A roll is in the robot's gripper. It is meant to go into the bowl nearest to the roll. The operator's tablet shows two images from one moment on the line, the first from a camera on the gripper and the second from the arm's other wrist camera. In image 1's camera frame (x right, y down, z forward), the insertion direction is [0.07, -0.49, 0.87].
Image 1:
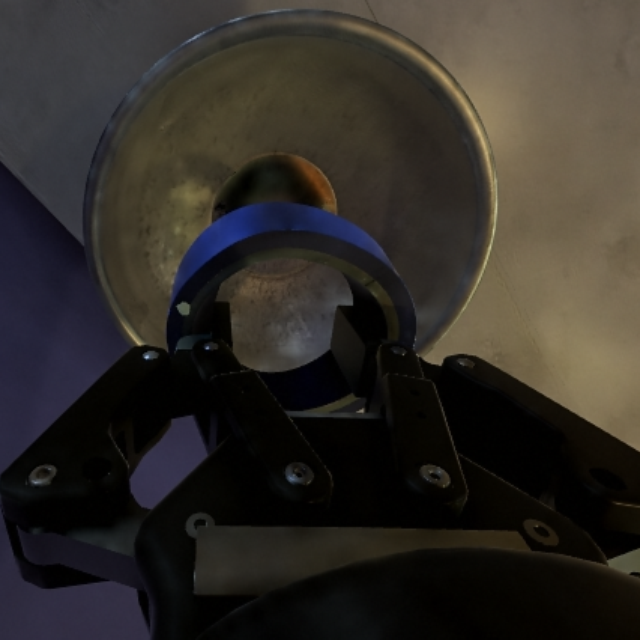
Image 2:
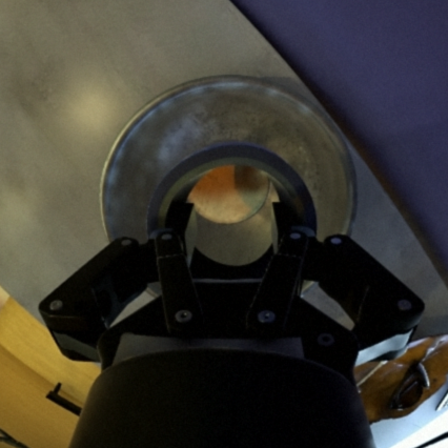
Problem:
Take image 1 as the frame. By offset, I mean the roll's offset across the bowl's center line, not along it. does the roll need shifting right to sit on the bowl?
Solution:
yes

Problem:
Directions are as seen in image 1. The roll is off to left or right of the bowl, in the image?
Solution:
Left

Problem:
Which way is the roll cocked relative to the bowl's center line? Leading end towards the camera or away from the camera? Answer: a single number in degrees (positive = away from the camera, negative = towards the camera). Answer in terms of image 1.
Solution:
-5

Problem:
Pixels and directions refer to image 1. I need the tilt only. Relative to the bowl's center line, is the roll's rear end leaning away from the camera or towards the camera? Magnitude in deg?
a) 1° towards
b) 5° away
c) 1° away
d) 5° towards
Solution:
b

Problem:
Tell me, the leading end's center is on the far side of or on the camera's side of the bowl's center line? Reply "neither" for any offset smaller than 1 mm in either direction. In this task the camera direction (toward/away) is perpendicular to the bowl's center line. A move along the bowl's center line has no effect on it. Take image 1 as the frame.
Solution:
Far side

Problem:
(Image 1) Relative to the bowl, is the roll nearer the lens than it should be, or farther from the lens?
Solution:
Farther

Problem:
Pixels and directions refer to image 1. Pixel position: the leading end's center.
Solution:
(281, 310)

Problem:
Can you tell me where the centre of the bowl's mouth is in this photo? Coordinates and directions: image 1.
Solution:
(279, 260)

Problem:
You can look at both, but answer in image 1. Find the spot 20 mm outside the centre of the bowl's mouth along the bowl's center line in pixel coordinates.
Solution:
(281, 276)

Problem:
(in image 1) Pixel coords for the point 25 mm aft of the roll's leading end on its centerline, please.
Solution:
(284, 346)

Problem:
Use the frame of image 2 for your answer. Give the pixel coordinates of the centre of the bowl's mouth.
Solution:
(231, 215)

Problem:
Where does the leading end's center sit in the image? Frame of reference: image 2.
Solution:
(233, 220)

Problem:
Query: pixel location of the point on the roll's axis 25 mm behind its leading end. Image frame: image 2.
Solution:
(235, 235)

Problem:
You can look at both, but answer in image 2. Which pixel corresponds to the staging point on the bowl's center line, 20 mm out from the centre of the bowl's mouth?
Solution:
(232, 226)

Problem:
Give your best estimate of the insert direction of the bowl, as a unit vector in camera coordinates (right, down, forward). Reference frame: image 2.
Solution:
[-0.09, -0.24, 0.97]

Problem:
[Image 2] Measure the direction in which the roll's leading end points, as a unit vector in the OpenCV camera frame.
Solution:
[-0.08, -0.16, 0.98]

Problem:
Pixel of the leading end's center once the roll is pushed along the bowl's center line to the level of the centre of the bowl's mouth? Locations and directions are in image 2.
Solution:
(230, 202)

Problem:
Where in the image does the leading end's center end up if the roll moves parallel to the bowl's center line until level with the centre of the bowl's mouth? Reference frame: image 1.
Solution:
(277, 279)
